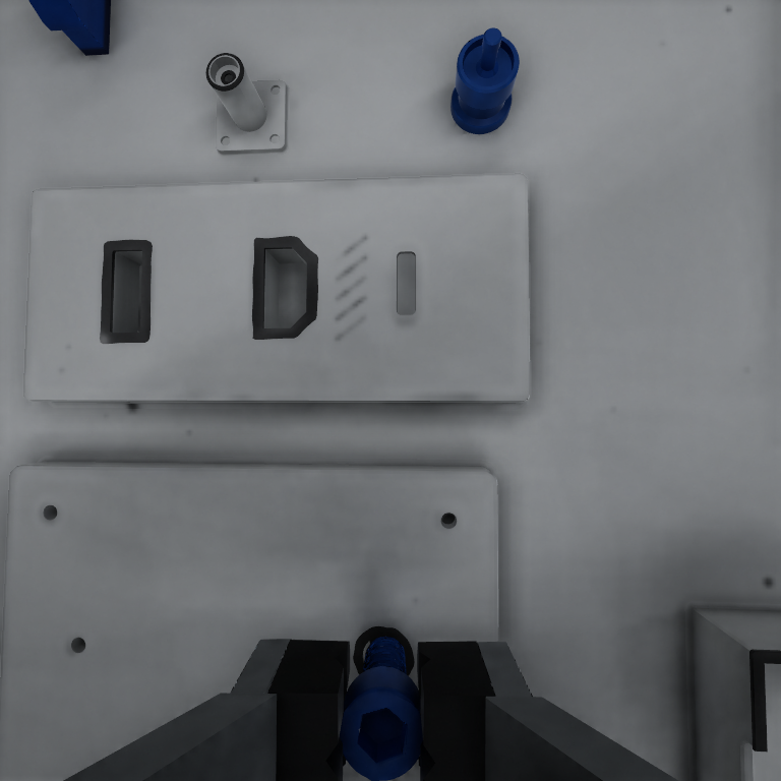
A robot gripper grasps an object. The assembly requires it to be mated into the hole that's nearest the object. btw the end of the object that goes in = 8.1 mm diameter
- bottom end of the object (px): (385, 656)
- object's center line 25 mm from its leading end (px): (382, 723)
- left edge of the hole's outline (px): (362, 652)
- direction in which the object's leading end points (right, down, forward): [0.01, 0.14, 0.99]
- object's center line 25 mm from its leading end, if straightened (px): (371, 738)
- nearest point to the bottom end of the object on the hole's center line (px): (381, 667)
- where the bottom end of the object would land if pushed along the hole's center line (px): (387, 645)

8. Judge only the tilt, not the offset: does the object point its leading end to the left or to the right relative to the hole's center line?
left

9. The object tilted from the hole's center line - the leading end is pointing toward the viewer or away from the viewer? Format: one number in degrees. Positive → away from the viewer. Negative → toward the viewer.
5.6

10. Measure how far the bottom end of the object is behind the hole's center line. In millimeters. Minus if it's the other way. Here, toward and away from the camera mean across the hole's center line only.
-2.4

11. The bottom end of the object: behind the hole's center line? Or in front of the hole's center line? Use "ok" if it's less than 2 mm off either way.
in front
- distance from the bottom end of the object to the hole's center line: 2.5 mm
